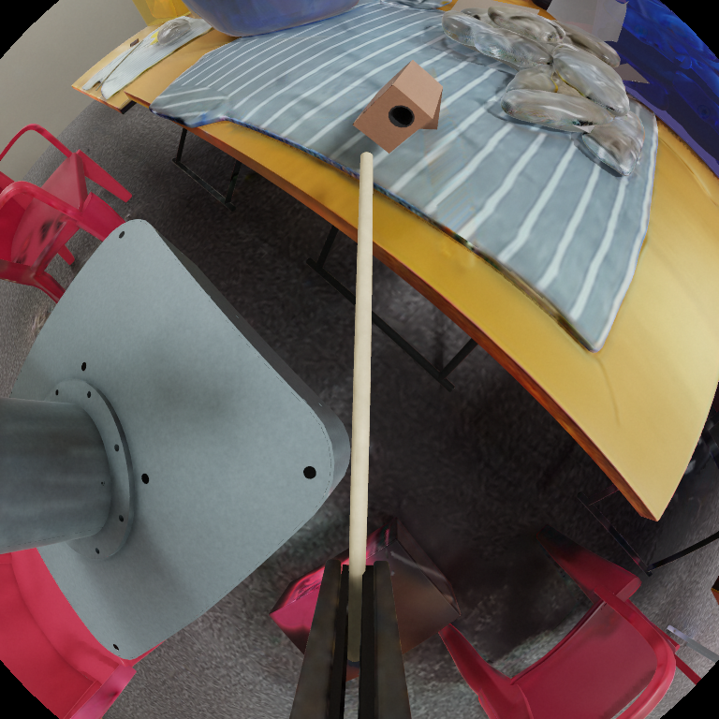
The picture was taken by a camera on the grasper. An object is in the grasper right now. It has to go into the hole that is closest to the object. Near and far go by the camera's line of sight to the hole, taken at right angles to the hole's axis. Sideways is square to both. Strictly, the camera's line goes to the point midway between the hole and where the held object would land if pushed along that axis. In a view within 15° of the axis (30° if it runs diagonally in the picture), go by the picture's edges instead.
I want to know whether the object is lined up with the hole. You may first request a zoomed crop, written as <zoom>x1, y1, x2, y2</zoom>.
<zoom>310, 100, 450, 240</zoom>
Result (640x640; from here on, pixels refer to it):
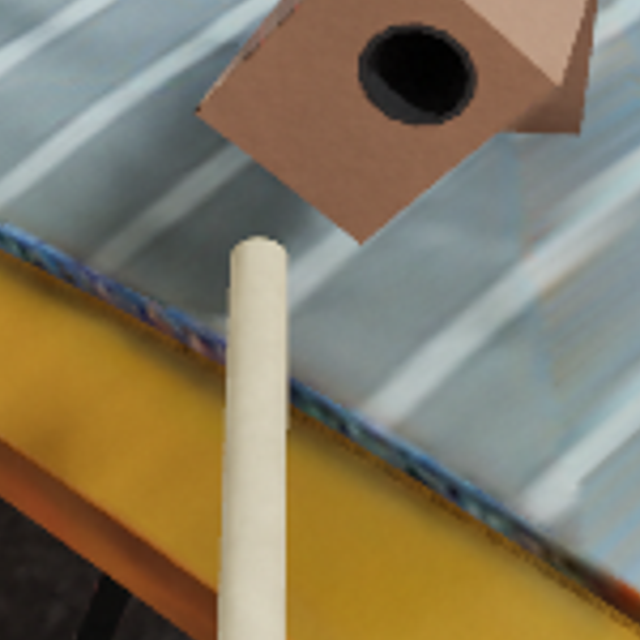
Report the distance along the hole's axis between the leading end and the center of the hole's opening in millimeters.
18.8 mm
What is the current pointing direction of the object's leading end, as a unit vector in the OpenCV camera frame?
[0.02, -0.98, 0.20]
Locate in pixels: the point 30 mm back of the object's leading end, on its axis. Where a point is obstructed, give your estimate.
[253, 530]
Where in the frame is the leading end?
[259, 250]
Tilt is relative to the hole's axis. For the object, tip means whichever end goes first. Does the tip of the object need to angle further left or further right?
Further right
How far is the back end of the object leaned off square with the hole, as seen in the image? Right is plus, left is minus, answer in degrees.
17°
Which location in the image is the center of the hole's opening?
[416, 75]
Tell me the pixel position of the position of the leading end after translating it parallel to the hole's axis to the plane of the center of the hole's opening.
[313, 154]
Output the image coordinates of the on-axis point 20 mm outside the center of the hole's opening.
[368, 169]
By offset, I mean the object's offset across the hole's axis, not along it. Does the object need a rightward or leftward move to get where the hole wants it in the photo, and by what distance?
Rightward, 4.6 mm
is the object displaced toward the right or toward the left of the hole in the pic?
toward the left
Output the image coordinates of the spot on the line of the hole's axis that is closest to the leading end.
[371, 163]
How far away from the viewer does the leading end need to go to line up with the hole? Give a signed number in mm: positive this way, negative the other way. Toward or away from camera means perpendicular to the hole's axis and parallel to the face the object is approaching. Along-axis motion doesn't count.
-12.3
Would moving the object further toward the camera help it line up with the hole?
Yes
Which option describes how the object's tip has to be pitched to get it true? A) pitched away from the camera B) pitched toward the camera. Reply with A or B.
A
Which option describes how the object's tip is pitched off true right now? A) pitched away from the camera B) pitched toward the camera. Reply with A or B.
B
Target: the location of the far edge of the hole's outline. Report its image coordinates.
[395, 113]
